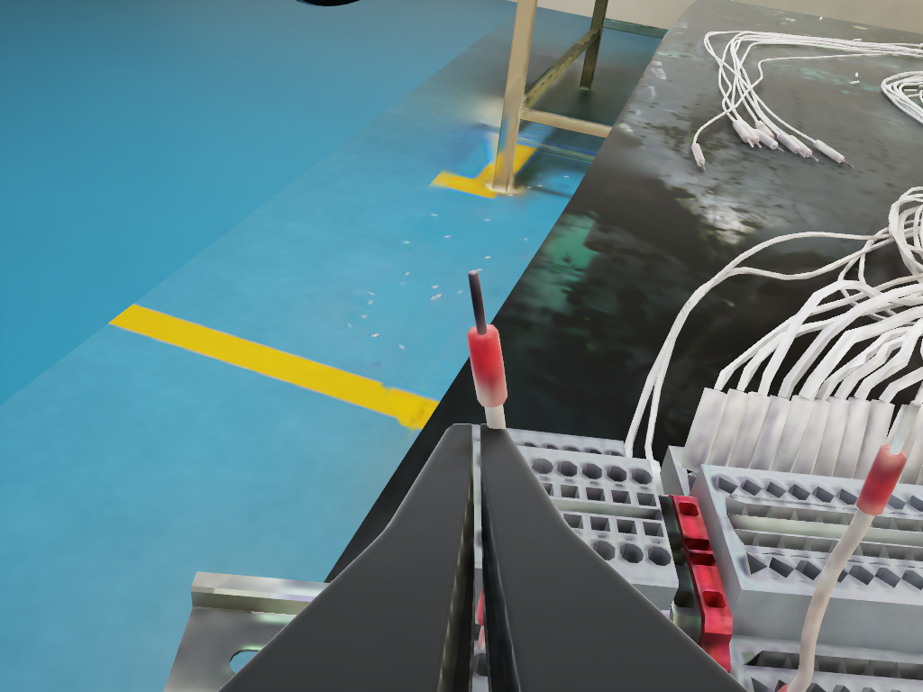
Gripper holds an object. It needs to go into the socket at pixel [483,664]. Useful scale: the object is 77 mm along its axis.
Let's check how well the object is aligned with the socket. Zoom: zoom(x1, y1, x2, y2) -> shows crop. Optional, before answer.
zoom(400, 472, 620, 692)
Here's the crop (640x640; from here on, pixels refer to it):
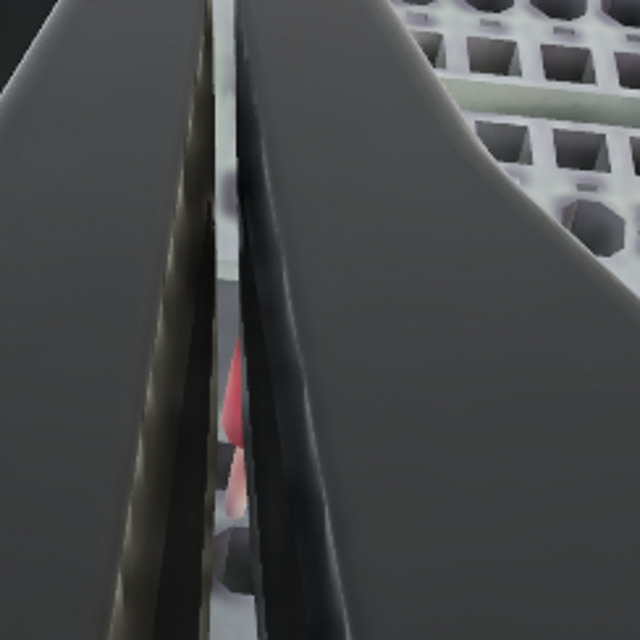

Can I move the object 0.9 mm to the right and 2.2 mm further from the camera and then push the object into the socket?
Not yet. That move goes the wrong way. Tilt the object's rear end 8° to the right and 6° further from the camera, pivoting on its leading end. Shift the object 0.9 mm to the right and 2.2 mm nearer to the camera. Then guide it straight in.
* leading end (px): (236, 510)
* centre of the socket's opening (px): (242, 560)
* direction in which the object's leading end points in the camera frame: [0.04, 0.79, 0.61]
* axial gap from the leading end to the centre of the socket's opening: 1.5 mm
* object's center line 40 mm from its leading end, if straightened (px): (331, 8)
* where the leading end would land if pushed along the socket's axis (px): (233, 525)
